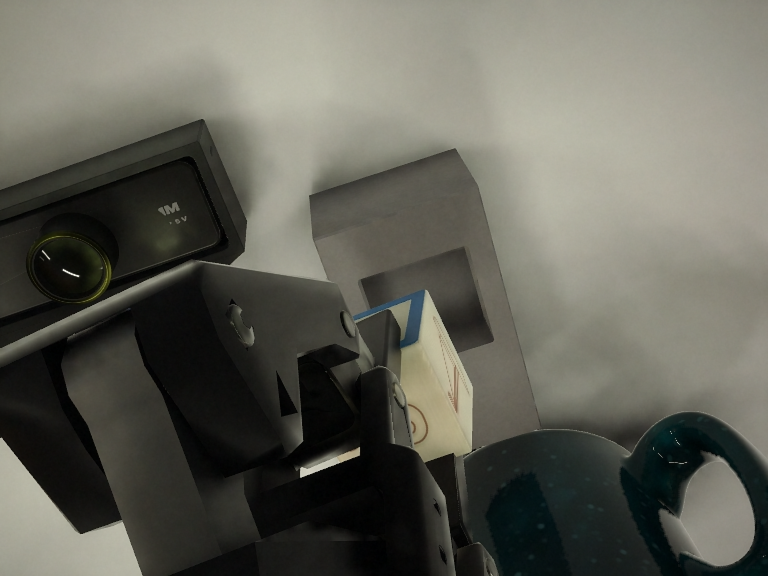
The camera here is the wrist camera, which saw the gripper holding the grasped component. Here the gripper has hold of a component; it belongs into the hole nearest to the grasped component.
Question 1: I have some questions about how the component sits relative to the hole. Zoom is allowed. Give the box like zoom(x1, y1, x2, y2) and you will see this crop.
zoom(180, 120, 590, 530)
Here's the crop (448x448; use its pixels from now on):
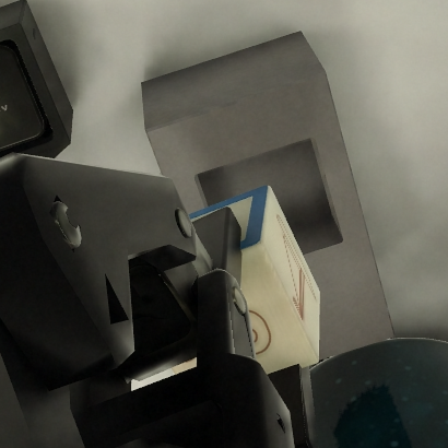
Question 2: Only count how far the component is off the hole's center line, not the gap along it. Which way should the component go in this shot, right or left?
It should go right.
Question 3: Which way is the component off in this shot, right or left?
It's off to the left.
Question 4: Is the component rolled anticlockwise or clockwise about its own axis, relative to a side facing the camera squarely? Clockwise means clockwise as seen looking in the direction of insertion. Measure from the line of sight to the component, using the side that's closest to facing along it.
Anticlockwise
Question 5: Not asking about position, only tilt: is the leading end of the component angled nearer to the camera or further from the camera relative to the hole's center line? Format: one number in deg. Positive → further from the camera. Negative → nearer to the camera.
6
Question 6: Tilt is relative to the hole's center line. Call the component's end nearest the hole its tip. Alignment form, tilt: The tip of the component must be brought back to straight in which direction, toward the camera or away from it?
The tip must be brought back 6° toward the camera.
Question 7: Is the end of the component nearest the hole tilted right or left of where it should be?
right
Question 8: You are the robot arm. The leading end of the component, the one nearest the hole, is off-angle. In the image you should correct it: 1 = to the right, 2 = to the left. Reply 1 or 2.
2
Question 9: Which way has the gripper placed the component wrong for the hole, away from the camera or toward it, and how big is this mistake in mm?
Toward the camera, 4.7 mm.
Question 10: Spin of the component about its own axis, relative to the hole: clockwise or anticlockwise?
Anticlockwise
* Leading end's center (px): [237, 259]
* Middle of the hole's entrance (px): [270, 209]
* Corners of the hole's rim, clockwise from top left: [193, 175], [314, 136], [344, 241], [229, 278]
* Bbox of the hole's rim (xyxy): [193, 136, 344, 278]
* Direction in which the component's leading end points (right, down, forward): [0.10, -0.39, 0.92]
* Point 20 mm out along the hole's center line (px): [283, 248]
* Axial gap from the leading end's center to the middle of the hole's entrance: 26.7 mm
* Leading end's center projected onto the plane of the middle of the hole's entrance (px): [224, 205]
